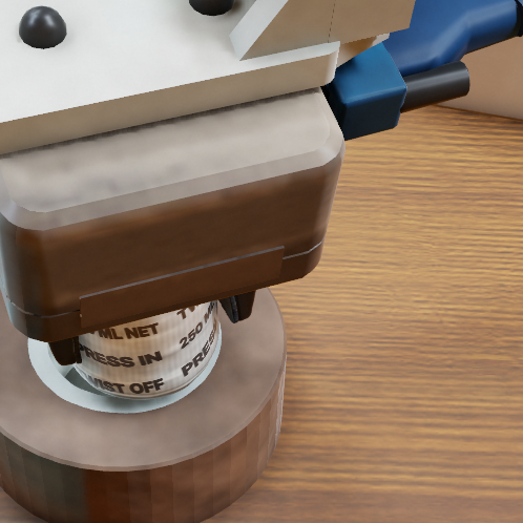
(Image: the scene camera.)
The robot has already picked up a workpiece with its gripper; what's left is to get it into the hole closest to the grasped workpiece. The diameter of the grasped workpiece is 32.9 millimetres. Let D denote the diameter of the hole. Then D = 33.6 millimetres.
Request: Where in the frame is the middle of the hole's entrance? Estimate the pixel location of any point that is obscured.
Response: x=125, y=336

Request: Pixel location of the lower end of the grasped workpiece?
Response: x=142, y=342

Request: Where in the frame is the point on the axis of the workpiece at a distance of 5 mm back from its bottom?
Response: x=141, y=328

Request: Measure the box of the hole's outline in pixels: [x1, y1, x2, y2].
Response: [47, 280, 202, 397]

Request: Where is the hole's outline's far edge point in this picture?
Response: x=122, y=280

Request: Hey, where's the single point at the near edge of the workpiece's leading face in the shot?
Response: x=147, y=404

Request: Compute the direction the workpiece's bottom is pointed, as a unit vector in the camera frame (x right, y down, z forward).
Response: [-0.04, 0.53, 0.84]

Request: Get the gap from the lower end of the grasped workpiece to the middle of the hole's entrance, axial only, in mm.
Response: 3 mm

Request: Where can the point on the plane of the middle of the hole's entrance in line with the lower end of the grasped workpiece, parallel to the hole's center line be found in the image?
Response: x=143, y=351

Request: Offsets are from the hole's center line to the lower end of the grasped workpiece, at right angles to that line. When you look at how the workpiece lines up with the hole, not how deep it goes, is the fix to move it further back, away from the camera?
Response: Yes

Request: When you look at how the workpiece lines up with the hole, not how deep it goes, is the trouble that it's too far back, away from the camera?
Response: No

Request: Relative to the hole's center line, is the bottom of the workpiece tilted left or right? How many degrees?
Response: right, 1.3°

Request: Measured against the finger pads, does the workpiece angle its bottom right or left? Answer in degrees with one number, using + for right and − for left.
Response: 1.5

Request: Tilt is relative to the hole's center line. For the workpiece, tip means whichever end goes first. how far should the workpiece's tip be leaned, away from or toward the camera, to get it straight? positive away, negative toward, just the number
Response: -6.5°
